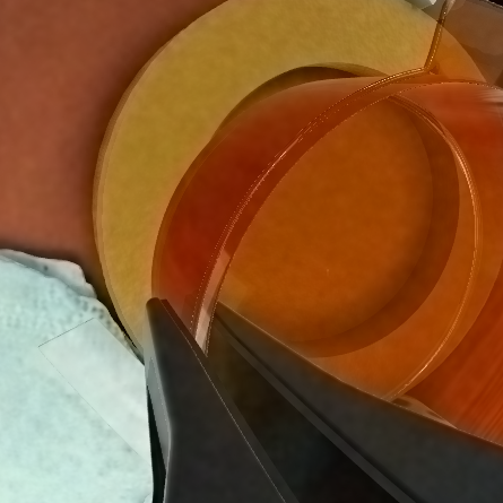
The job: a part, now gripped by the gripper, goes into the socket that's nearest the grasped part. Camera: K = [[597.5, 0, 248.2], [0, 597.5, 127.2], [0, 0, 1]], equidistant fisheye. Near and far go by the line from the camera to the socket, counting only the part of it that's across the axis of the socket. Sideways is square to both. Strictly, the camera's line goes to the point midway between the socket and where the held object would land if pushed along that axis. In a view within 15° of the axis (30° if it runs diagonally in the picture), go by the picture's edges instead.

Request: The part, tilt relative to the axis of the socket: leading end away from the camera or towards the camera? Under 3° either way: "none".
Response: towards
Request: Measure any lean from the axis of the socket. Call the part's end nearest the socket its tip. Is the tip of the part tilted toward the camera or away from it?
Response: toward
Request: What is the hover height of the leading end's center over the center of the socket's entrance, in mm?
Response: 38.6
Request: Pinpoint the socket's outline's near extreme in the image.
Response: (202, 154)
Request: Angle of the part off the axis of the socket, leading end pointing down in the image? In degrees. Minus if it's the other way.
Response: -2.2
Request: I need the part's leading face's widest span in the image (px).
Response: 370
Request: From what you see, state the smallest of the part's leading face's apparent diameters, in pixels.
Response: 309
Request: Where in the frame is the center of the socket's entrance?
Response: (338, 214)
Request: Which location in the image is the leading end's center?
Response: (337, 269)
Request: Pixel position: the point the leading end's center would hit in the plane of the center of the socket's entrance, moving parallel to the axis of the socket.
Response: (276, 237)
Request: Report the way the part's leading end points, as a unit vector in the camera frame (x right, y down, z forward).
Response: [-0.35, -0.08, 0.93]
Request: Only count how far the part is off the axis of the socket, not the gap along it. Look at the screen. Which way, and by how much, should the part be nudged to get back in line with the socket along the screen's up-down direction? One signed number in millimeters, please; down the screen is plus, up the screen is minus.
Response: -12.6 mm
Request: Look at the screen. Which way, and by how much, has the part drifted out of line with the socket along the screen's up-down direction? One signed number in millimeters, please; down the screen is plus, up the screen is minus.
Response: +12.6 mm
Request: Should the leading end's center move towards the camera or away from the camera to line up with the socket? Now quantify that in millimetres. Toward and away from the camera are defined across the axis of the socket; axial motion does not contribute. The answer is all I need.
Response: 15.2 mm away
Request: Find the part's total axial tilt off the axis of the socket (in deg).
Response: 5.0
